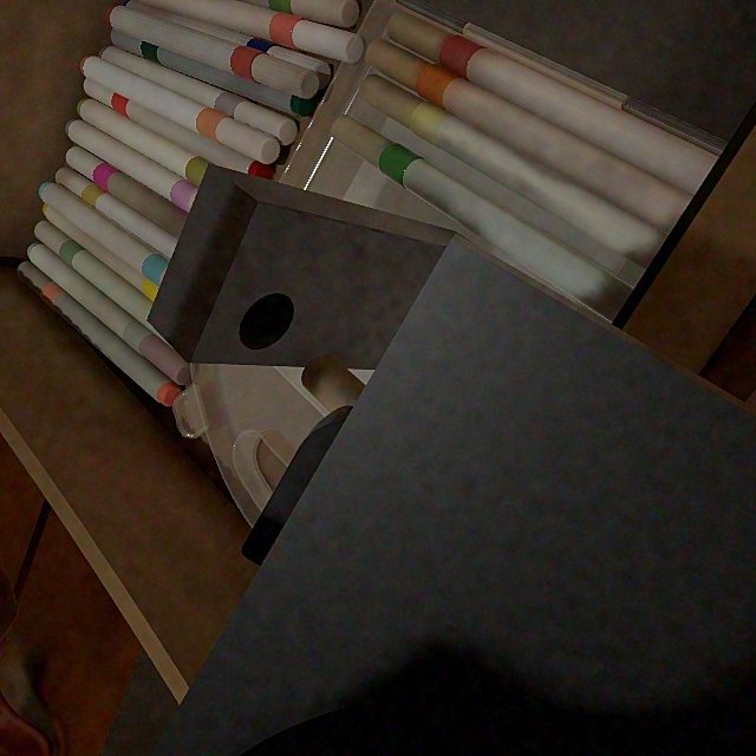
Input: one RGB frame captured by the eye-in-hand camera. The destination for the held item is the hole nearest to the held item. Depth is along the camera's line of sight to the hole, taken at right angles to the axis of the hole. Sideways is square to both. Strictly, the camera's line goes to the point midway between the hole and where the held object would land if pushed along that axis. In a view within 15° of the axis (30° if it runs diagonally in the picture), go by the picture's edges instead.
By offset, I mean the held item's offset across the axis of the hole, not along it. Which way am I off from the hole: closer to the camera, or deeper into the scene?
Deeper into the scene.

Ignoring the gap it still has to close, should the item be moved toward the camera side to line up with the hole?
Yes

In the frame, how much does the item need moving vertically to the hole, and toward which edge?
1 mm, toward the top edge

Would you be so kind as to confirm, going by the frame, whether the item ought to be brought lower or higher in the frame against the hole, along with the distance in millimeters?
Higher, 1 mm

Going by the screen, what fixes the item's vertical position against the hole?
Bring it higher
